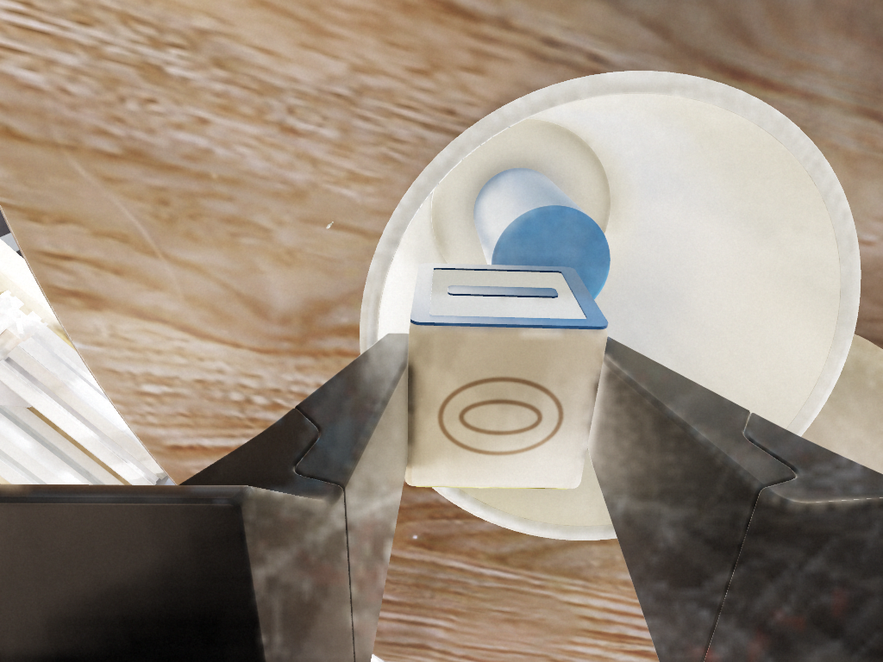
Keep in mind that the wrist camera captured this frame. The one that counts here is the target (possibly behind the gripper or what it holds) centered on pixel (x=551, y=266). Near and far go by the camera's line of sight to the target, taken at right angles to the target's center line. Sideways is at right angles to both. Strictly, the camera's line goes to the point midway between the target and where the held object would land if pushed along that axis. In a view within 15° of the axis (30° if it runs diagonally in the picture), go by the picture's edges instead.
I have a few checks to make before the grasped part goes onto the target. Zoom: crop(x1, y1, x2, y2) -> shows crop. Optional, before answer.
crop(180, 90, 650, 560)
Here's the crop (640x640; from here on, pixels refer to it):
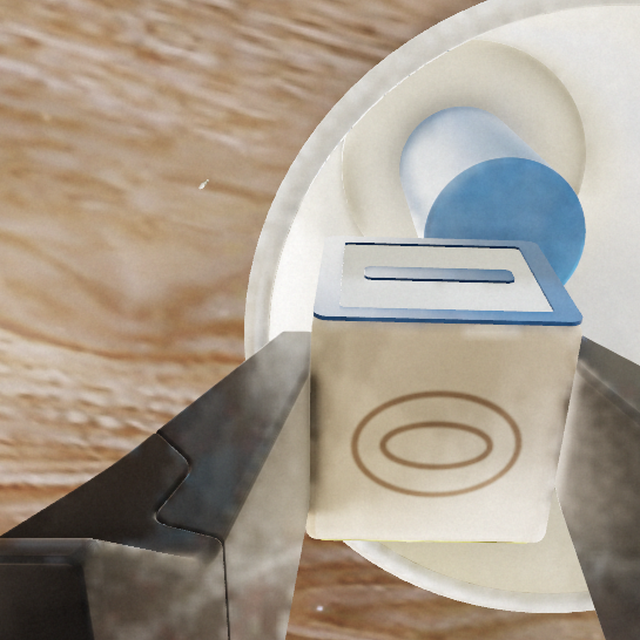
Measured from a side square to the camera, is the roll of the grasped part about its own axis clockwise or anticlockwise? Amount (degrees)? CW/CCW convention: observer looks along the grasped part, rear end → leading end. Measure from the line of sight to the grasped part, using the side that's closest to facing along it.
clockwise, 14 degrees
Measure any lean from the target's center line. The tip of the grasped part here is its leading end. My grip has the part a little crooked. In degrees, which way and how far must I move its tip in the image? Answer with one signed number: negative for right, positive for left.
2°
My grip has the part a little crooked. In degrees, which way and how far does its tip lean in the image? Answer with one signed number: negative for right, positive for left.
-2°
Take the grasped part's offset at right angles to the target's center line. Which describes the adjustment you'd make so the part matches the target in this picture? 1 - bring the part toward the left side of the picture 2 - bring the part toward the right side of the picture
2
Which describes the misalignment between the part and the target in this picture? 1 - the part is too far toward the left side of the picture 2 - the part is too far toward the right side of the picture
1
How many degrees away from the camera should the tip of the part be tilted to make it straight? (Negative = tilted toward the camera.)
3°
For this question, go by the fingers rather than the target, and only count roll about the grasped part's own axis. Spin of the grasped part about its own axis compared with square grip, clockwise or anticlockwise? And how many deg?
clockwise, 1 degree
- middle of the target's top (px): (505, 240)
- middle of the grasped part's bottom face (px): (421, 337)
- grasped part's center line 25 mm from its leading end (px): (439, 431)
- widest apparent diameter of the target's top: 167 px
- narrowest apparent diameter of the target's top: 154 px
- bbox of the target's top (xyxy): [424, 158, 587, 316]
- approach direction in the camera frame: [-0.03, -0.39, 0.92]
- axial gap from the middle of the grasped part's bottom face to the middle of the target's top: 33.4 mm
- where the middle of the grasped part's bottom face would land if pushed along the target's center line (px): (402, 263)
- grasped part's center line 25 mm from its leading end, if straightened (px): (442, 421)
